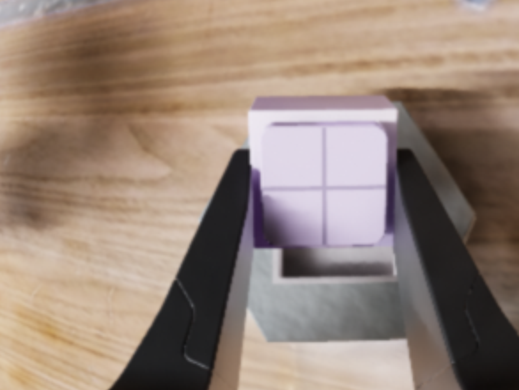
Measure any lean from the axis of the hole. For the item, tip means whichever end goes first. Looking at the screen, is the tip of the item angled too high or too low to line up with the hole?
Too high
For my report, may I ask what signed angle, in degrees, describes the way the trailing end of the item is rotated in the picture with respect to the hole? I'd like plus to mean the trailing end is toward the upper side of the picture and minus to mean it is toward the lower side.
-29°
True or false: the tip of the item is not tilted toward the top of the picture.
False
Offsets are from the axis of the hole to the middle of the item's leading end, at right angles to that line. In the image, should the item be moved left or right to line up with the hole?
Right
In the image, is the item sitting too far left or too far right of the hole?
Left
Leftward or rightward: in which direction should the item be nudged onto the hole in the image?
Rightward
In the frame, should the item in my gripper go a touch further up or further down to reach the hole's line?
down
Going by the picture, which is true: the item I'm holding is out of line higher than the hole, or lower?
higher
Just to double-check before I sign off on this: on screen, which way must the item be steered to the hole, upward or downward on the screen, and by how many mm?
Downward, 11.6 mm
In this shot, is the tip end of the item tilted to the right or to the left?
It's tilted to the left.
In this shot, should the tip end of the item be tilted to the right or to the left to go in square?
It should be tilted to the right.
